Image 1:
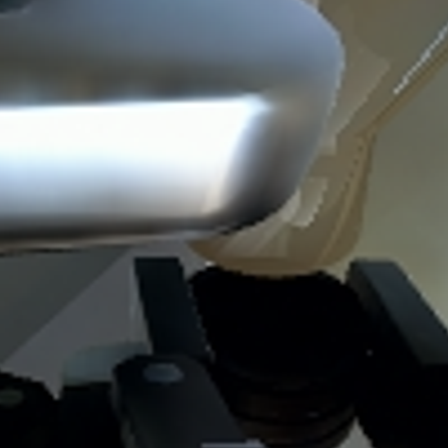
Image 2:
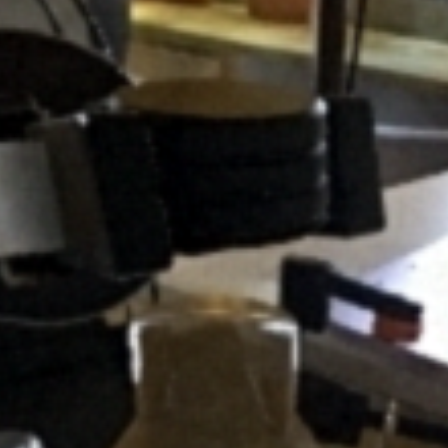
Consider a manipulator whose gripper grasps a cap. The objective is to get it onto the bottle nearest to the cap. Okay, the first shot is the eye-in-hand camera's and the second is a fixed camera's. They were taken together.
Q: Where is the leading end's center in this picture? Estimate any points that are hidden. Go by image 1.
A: (273, 314)
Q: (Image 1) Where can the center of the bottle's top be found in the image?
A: (267, 220)
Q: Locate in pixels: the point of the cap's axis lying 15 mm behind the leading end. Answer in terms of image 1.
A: (261, 386)
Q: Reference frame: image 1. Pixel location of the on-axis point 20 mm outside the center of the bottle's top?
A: (258, 325)
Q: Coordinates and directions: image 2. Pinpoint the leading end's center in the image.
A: (229, 217)
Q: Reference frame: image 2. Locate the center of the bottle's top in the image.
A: (217, 324)
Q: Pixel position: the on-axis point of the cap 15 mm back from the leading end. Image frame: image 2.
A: (221, 118)
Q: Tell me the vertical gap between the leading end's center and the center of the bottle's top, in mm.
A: 17.9 mm
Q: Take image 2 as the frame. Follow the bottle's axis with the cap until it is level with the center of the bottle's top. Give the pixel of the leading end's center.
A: (229, 322)
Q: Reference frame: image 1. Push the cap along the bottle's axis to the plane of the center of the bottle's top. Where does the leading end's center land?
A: (282, 219)
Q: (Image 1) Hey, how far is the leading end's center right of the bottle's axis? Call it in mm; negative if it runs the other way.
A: 2.0
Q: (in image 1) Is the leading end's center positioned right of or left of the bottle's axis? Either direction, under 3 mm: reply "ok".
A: ok
